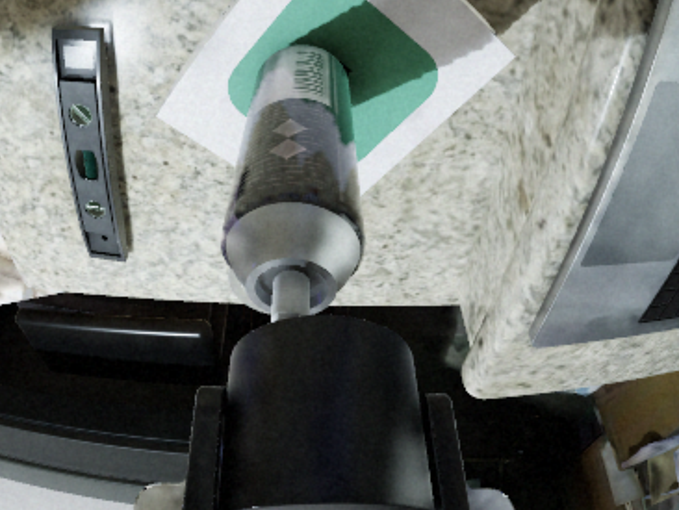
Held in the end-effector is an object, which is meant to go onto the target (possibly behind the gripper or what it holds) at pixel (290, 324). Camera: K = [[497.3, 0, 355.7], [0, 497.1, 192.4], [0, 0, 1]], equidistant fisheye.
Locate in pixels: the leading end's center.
[321, 368]
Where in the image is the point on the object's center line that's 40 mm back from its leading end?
[325, 504]
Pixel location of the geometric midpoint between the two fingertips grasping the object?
[322, 399]
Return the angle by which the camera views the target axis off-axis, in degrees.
54 deg
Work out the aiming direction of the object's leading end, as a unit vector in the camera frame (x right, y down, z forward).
[-0.06, -0.63, 0.78]
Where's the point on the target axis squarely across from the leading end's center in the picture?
[289, 371]
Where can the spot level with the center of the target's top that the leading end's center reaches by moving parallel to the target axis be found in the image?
[320, 320]
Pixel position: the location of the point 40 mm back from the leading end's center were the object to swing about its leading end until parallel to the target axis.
[326, 504]
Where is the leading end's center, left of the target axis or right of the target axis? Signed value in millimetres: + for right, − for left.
+9.3
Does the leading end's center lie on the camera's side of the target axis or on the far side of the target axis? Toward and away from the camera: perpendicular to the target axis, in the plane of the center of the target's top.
camera's side
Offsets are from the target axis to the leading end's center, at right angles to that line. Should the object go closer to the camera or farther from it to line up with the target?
Farther
